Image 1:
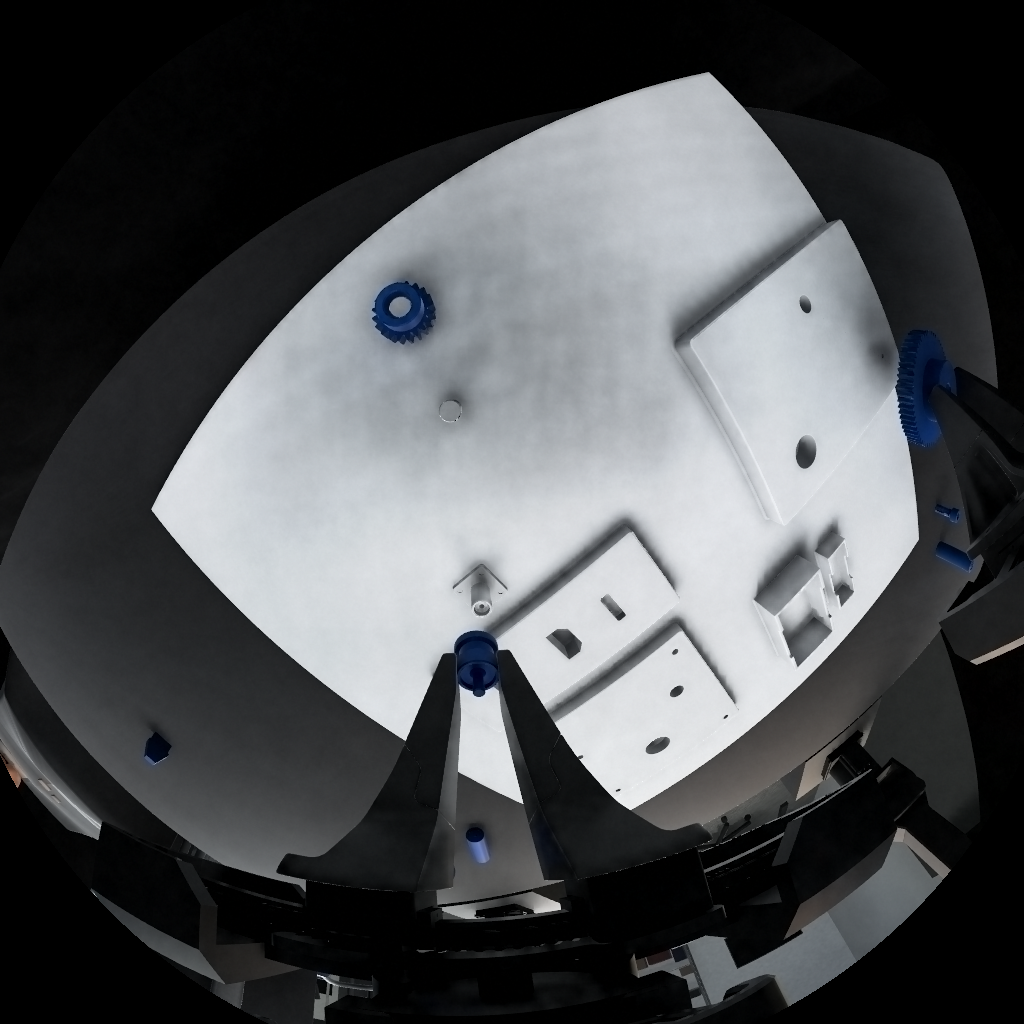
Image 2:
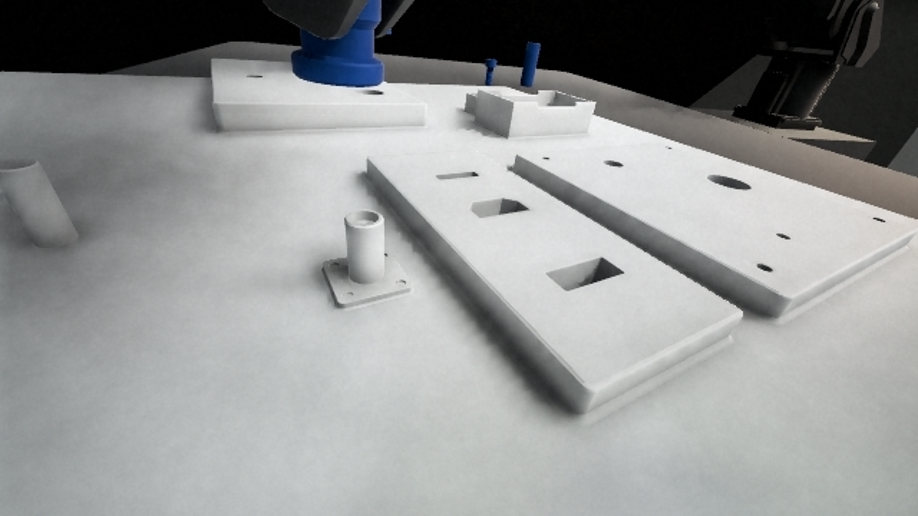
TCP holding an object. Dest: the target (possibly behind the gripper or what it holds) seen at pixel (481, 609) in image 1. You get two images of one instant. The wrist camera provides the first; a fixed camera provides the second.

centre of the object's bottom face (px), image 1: [475, 647]
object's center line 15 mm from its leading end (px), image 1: [478, 677]
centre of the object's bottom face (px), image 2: [339, 78]
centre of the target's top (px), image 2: [364, 217]
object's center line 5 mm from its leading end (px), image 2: [338, 45]
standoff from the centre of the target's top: 27 mm
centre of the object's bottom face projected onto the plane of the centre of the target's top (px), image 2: [349, 222]
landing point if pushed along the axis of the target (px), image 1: [473, 605]

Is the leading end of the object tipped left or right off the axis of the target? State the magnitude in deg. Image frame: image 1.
0.1° left

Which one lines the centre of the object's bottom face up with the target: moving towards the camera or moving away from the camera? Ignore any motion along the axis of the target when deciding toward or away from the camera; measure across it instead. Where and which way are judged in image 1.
away
